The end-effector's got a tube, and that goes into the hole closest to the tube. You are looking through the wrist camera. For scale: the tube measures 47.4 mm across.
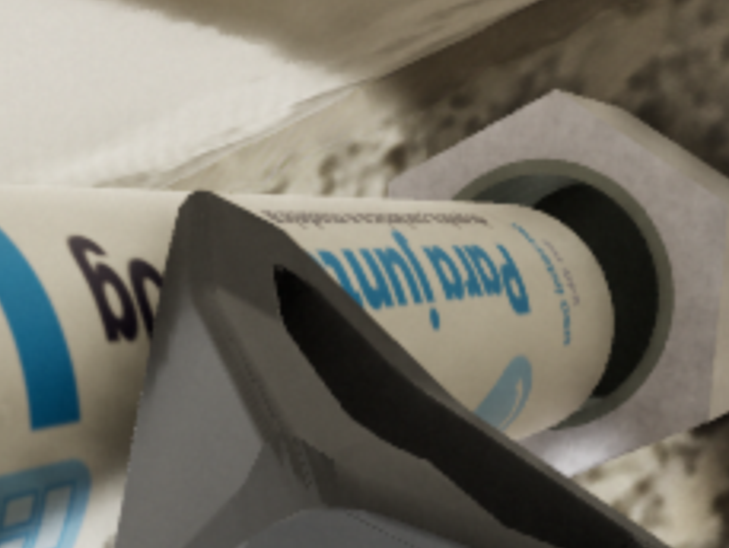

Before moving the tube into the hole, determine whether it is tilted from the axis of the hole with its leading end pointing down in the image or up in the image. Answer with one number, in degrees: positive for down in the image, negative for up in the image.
-0.6
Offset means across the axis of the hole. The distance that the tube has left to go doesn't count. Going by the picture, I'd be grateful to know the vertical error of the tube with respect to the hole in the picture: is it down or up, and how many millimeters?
Down, 4.3 mm
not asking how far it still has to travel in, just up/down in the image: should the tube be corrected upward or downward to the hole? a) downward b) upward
b
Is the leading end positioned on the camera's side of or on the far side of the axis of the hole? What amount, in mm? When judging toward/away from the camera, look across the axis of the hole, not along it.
far side, 7.4 mm
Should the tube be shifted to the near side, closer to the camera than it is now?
Yes
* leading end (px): (499, 320)
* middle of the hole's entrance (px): (538, 294)
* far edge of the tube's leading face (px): (395, 331)
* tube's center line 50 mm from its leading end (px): (391, 338)
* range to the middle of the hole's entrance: 28.0 cm
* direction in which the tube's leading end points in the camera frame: [0.49, -0.03, 0.87]
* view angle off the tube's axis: 21.9°
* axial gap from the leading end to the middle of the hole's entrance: 4.1 mm
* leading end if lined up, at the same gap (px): (531, 295)
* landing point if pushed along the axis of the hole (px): (507, 319)
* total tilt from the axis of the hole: 0.6°
